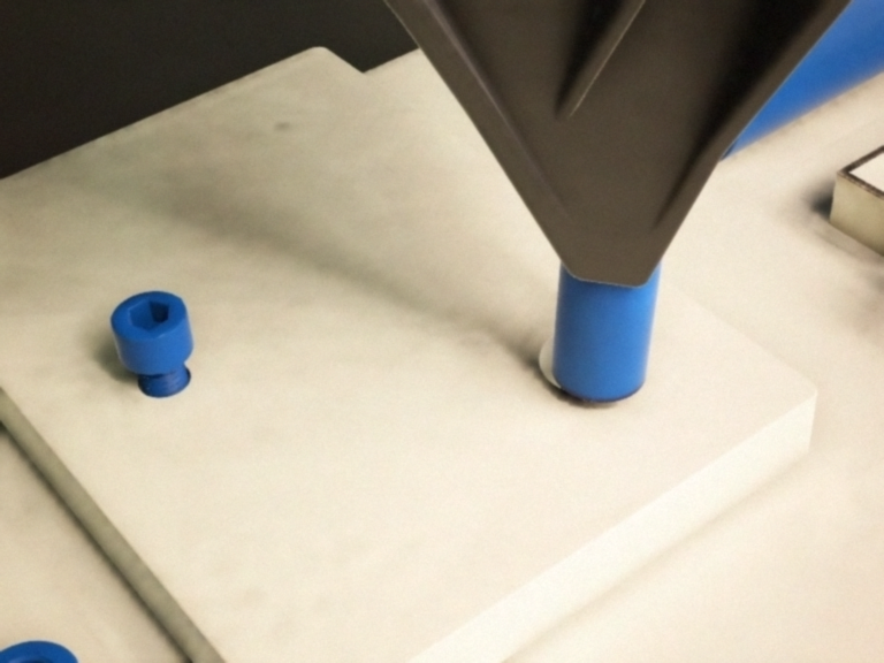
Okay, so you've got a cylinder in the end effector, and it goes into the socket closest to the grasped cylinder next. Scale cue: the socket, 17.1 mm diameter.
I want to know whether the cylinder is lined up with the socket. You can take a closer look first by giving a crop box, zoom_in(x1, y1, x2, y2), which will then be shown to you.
zoom_in(480, 240, 720, 480)
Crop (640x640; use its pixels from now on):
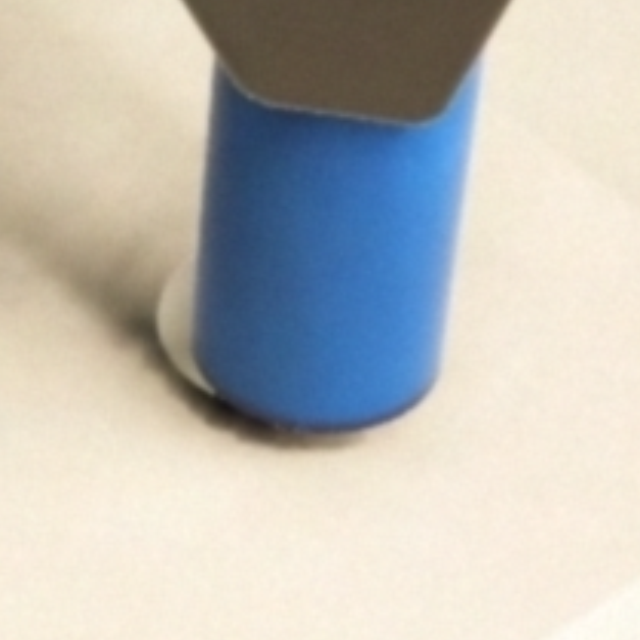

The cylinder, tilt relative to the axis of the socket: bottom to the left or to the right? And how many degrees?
Left, 4 degrees

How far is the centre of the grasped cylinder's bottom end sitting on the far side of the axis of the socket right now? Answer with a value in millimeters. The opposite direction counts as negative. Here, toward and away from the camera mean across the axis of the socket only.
-5.8

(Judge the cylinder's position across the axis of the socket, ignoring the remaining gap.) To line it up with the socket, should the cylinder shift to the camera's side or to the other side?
the other side

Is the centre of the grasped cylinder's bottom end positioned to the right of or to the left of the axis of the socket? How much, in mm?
Right, 1.4 mm

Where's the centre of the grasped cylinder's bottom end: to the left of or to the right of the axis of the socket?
Right
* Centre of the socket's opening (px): (293, 317)
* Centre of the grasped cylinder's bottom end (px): (315, 351)
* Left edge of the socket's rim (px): (158, 314)
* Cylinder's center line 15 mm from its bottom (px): (336, 167)
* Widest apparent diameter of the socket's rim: 268 px
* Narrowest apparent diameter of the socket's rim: 181 px
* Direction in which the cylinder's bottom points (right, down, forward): [-0.02, 0.75, 0.66]
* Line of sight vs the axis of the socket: 48 degrees
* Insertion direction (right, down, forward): [0.05, 0.75, 0.66]
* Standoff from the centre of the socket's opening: 2.4 mm
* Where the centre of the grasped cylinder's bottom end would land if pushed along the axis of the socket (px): (314, 379)
